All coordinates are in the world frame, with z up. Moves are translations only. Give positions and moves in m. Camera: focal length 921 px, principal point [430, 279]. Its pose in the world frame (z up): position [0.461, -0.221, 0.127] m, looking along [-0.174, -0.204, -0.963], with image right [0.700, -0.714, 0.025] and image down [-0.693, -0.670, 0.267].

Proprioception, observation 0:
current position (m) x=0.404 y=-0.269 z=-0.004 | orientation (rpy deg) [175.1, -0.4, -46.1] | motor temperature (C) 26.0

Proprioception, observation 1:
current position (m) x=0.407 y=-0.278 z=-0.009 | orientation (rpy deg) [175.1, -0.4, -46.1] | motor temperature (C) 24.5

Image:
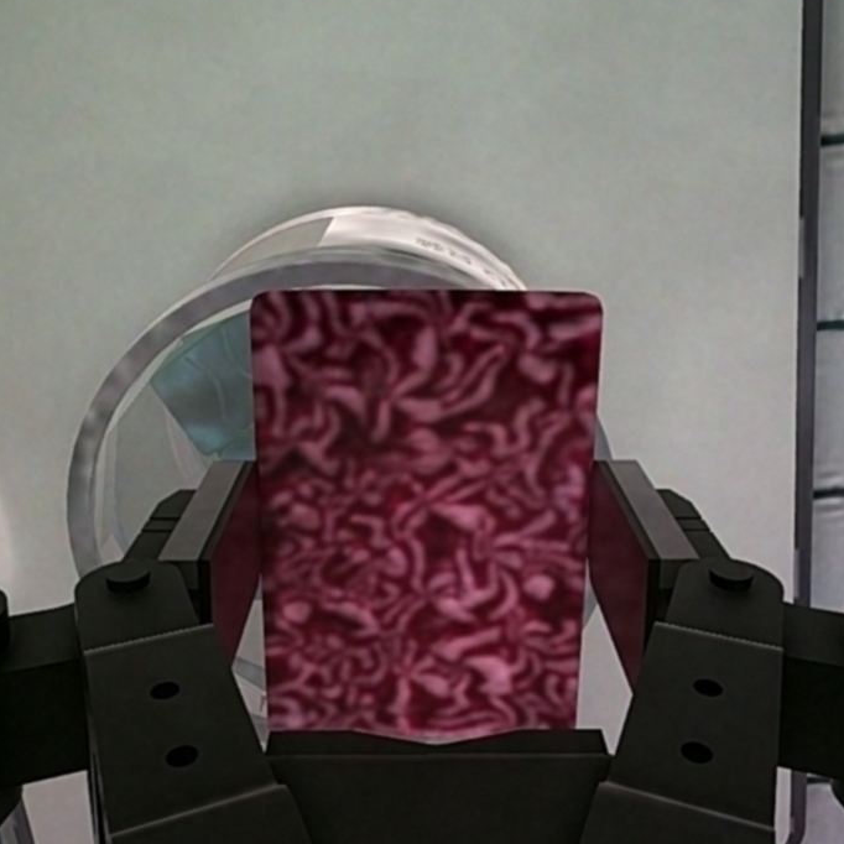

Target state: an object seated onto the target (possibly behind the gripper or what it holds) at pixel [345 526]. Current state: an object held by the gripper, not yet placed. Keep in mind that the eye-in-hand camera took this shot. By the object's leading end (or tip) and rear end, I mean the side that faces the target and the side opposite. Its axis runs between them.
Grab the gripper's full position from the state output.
x=0.407 y=-0.278 z=-0.009

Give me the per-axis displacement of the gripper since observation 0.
x=0.003 y=-0.009 z=-0.005

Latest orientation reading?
[175.1, -0.4, -46.1]
